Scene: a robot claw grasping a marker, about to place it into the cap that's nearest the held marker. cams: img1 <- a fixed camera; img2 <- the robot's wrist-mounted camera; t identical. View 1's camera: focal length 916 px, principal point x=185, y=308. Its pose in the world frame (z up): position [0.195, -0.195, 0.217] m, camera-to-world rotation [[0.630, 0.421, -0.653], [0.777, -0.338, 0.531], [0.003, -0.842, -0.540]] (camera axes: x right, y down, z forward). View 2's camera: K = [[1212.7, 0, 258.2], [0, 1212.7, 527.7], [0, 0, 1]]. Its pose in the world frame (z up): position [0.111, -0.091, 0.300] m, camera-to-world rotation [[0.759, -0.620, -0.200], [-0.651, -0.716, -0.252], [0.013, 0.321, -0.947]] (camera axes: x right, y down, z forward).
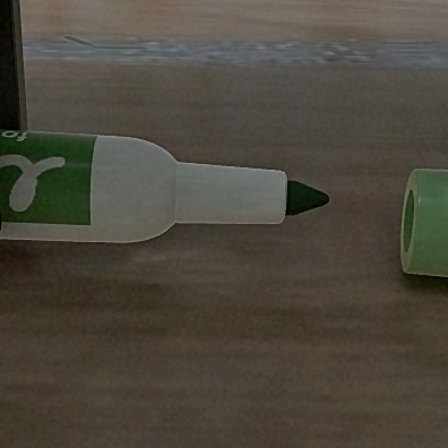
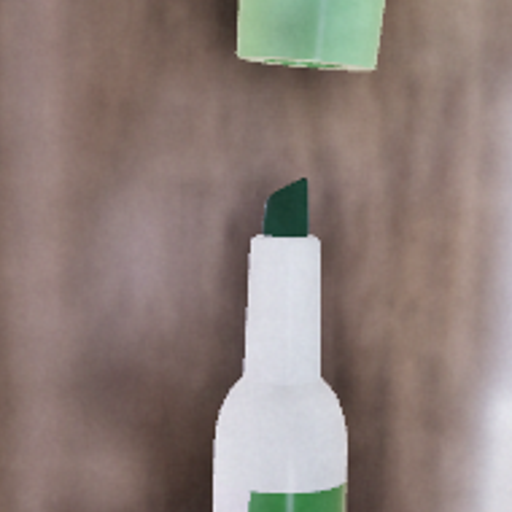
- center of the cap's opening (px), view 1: x=408, y=221
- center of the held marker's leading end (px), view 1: x=328, y=199
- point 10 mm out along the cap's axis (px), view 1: x=341, y=217
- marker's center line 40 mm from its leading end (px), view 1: x=64, y=187
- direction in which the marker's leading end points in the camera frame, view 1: [1.00, 0.05, -0.02]
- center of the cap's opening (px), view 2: x=305, y=63
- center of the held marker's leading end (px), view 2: x=294, y=177
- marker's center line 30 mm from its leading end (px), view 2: x=287, y=435
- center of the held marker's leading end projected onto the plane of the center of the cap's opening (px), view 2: x=304, y=62
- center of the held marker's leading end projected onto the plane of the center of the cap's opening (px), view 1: x=411, y=204
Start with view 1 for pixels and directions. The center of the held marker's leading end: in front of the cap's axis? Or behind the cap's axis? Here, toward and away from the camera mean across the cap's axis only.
in front
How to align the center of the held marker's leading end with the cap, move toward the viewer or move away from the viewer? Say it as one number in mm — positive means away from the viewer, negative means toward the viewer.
1
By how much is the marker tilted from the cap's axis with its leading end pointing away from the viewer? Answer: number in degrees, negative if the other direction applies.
4
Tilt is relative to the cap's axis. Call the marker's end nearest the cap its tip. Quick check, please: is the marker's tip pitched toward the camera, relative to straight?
No
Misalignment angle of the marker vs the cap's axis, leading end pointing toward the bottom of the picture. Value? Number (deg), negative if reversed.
-1
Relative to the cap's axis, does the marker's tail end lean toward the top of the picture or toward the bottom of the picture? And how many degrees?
down, 1°
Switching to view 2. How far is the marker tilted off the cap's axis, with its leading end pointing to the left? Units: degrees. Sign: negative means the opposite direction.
4
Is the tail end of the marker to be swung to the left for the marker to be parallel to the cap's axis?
yes
